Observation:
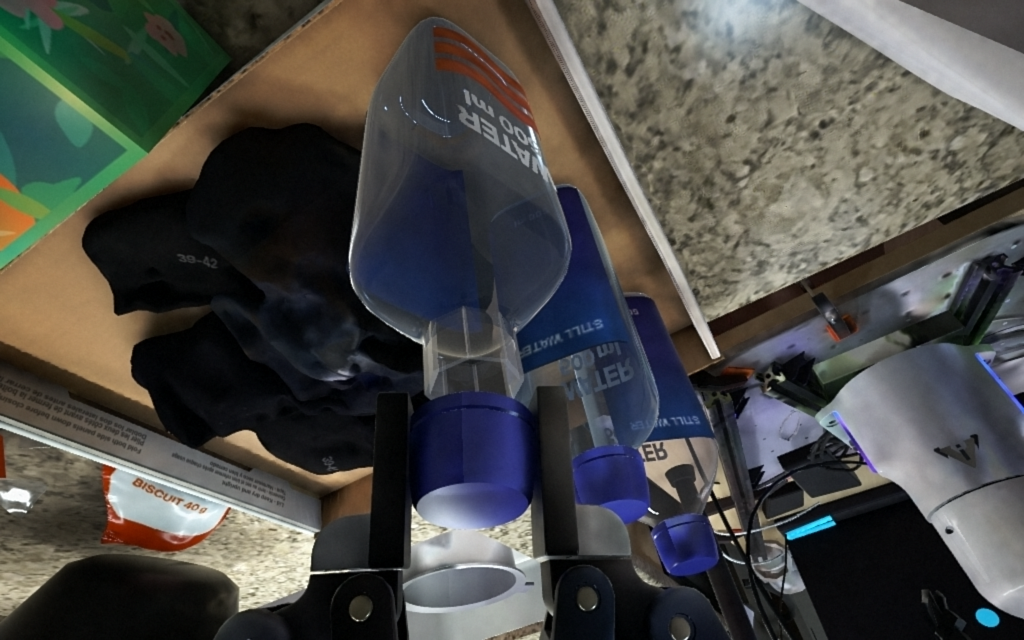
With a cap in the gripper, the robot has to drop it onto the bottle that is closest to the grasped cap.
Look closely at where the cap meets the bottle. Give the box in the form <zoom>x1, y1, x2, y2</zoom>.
<zoom>320, 300, 550, 530</zoom>
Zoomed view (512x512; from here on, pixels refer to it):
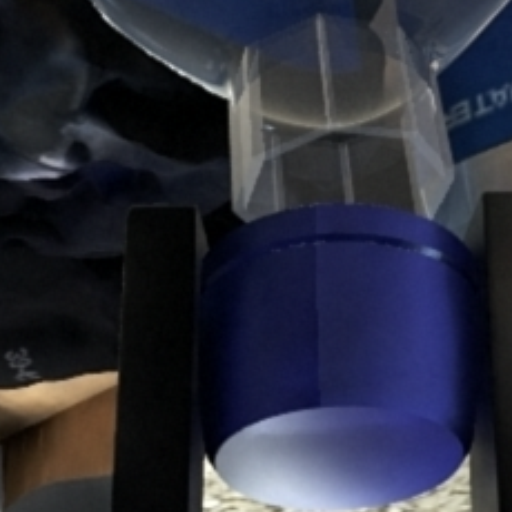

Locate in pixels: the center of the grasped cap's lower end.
[338, 276]

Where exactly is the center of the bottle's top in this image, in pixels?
[344, 194]

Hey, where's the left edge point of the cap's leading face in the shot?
[197, 285]

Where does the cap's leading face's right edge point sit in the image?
[477, 268]

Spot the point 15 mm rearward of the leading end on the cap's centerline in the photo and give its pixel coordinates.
[339, 401]

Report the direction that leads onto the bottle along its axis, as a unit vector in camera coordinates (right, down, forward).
[-0.15, -0.72, 0.68]

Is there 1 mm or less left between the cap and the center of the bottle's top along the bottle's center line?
no

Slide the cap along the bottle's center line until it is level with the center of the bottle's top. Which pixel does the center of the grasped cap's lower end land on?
[330, 207]

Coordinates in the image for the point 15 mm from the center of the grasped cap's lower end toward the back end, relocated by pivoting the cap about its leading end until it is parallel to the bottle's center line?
[351, 399]

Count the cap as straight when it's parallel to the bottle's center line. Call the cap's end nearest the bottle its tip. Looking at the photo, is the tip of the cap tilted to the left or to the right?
To the right.

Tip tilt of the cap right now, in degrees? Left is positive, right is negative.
-5°

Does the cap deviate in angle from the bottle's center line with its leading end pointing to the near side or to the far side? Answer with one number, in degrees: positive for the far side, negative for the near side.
-1

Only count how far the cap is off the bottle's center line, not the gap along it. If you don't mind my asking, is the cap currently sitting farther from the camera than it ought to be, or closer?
farther

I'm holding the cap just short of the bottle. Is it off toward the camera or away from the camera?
It's off away from the camera.
